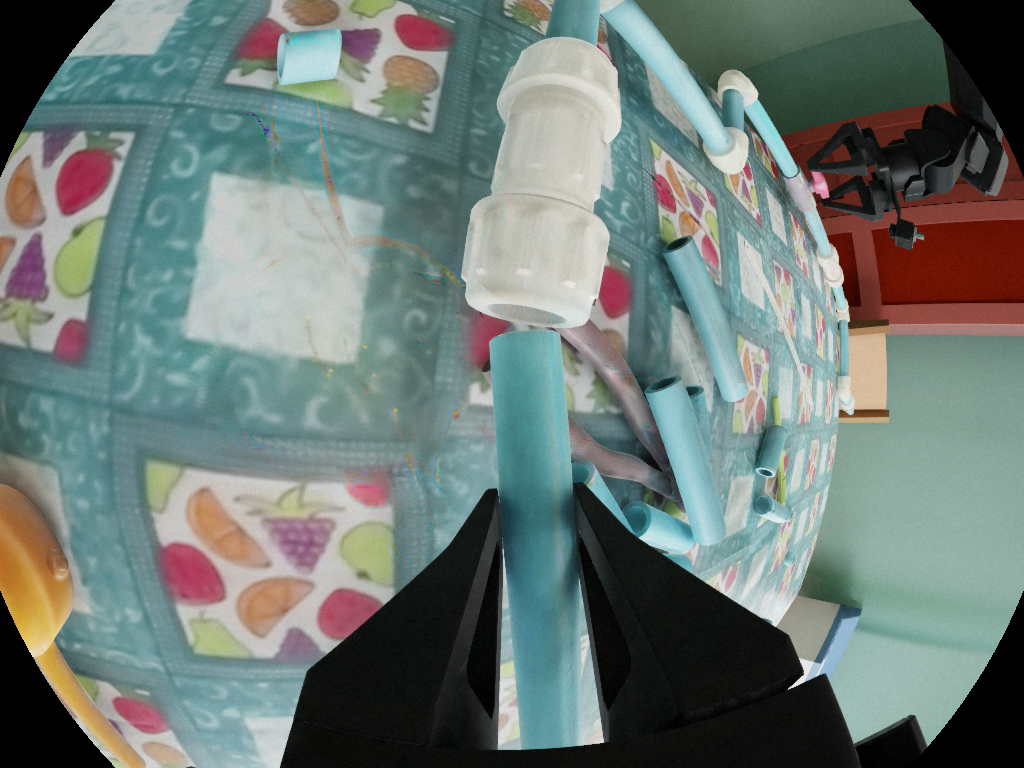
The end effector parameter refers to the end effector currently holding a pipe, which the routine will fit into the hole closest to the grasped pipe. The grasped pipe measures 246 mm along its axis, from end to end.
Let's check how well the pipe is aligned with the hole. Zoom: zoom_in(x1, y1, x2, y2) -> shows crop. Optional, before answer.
zoom_in(270, 200, 680, 610)
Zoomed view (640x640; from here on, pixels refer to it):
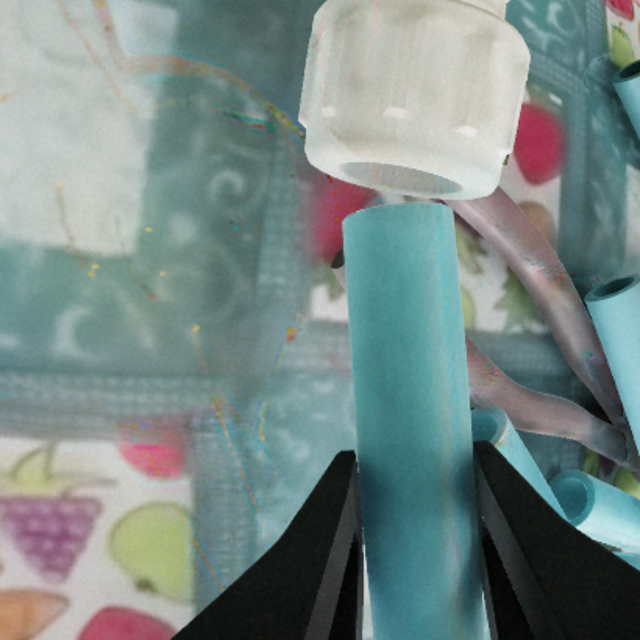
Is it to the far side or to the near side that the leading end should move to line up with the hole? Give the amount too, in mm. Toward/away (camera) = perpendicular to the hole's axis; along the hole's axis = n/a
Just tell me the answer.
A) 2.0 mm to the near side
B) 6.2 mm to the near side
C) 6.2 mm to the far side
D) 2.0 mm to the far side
B
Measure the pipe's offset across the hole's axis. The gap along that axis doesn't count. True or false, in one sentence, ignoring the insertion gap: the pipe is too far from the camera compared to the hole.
True, it is too far from the camera.
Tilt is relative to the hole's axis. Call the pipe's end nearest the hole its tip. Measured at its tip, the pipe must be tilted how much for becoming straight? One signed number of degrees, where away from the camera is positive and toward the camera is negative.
-7°
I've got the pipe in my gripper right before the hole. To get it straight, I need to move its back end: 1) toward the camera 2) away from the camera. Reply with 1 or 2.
2
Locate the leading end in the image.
[397, 212]
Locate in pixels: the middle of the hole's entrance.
[400, 179]
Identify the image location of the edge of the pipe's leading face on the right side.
[452, 209]
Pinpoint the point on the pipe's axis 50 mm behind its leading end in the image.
[416, 480]
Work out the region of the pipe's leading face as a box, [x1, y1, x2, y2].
[342, 197, 452, 226]
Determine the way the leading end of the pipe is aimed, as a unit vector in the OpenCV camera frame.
[-0.07, -0.99, 0.13]
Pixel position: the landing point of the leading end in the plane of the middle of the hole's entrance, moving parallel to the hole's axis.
[401, 185]
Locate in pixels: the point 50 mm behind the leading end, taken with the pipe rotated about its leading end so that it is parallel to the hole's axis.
[352, 469]
